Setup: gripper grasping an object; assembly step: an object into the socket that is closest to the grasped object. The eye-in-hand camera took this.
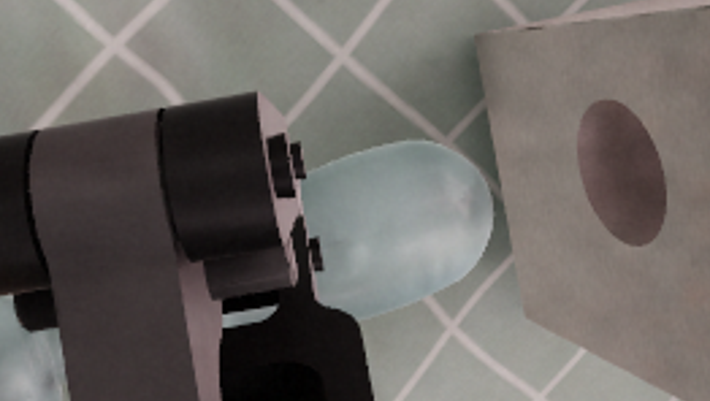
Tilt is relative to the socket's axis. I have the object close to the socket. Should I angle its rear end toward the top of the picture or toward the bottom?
Top

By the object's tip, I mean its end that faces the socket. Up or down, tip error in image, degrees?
Up 5°

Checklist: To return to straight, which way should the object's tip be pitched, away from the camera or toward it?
The tip should be pitched 3° toward the camera.

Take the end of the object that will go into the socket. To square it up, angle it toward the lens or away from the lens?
Toward the lens

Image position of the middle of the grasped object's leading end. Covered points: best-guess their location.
(483, 192)

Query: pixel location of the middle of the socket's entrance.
(618, 172)

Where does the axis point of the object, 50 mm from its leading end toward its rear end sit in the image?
(258, 272)

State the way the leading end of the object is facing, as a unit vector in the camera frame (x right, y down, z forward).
[0.92, -0.28, 0.29]

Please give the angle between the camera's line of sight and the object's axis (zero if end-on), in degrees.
64°

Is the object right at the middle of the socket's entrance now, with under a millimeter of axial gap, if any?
no

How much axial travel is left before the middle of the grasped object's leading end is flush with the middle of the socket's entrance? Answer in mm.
31.1 mm

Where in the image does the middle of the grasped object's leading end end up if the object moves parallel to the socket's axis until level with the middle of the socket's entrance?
(613, 159)
